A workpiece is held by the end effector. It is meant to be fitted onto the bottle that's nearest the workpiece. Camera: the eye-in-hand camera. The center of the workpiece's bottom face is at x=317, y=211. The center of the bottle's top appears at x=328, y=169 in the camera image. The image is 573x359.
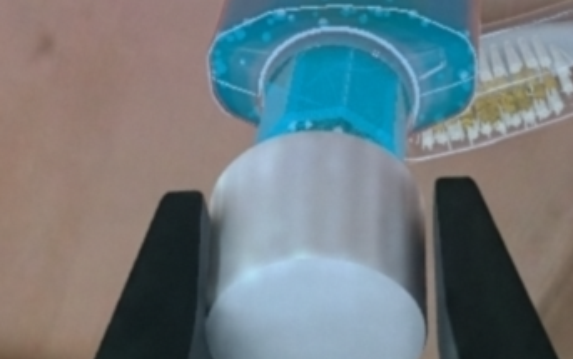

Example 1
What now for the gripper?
Tilt the workpiece's tail end 5° left and 6° closer to the camera, pivoting on its leading end. Shift the workpiece 5 mm farther from the camera. Then push it straight on.
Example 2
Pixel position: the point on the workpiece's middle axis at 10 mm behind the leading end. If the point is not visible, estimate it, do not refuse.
x=316, y=278
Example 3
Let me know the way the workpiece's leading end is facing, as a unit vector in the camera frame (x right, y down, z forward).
[0.00, -0.67, 0.74]
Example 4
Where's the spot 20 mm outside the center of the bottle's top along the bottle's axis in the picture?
x=311, y=276
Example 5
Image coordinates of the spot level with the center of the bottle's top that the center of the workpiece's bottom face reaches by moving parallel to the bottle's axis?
x=329, y=136
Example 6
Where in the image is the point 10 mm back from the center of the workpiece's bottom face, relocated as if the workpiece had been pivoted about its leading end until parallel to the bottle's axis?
x=308, y=269
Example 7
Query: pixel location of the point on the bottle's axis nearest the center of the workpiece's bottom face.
x=316, y=245
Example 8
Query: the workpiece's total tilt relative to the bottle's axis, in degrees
8
